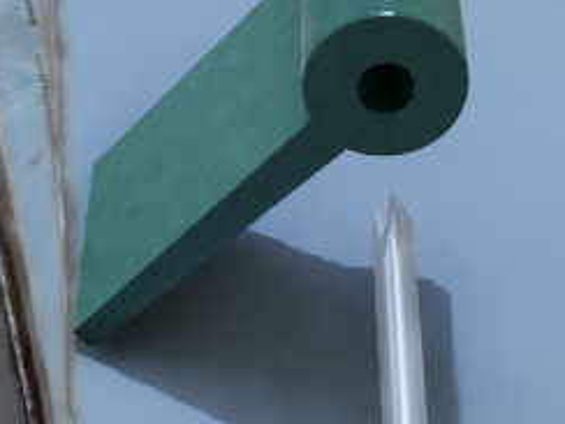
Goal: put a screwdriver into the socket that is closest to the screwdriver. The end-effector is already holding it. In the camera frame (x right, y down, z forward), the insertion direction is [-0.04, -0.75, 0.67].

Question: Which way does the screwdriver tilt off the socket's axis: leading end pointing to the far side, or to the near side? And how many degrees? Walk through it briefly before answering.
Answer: If it were straight, the screwdriver would be seen about 38° from end-on
It's seen about 43° from end-on
Its rear end leans 43 - 38 = 5° to the far side, so its leading end points to the near side
=> Near side, 5°

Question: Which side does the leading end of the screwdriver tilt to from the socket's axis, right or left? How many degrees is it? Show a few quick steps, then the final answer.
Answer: Leading end at [390, 193]
30 mm back along its center line: [401, 384]
If it were straight, that would be at [402, 366]
The difference has a component of 2.1 px left
At about 9.25 px/mm, that's 2.1 / 9.25 = 0.2 mm
Its rear end leans asin(0.2 / 30) = 0° that way
=> 0°

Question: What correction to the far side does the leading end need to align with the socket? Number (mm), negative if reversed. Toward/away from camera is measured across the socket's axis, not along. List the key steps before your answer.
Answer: Leading end at [390, 193], socket at [385, 88]
Gap along the axis ≈ 23.9 mm
Pushed straight in, it lands at [383, 77]
Its miss has a component of 11.4 px to the near side
Scale that way ≈ 6.63 px/mm
Offset = 11.4 / 6.63 = 1.7 mm
=> 1.7

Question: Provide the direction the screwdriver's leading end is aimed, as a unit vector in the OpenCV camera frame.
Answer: [-0.04, -0.81, 0.59]
